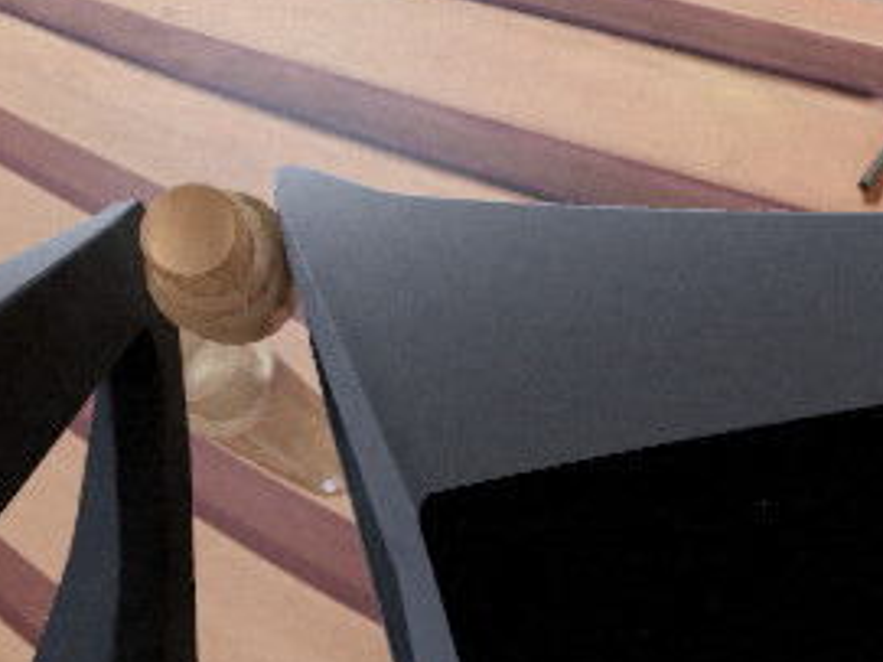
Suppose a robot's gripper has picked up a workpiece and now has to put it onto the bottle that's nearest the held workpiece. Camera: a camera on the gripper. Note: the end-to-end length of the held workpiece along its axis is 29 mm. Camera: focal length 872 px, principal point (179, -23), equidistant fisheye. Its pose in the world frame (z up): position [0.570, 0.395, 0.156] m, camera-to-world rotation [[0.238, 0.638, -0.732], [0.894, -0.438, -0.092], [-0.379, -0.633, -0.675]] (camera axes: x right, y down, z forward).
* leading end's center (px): (236, 280)
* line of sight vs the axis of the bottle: 28°
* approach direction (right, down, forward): [0.38, 0.63, 0.67]
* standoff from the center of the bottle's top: 5 mm
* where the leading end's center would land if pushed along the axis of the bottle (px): (251, 297)
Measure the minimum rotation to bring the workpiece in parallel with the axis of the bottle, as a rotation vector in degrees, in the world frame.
[7, -18, 0]
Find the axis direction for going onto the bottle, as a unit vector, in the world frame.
[0.00, 0.00, -1.00]
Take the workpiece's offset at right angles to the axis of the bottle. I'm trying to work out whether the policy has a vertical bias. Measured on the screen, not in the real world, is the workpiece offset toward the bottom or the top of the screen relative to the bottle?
Top
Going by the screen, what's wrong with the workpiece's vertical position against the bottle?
It's high
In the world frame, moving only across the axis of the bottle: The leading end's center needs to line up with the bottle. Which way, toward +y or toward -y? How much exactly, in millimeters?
8 mm -y
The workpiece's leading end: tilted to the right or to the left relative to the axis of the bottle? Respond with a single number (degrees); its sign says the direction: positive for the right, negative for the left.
-11
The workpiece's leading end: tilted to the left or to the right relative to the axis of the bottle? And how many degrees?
11° left
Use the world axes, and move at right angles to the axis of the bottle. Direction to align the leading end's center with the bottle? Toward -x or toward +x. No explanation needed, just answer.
+x
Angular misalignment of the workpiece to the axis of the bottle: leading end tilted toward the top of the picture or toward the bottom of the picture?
up
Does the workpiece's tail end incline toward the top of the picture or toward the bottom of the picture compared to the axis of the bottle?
down
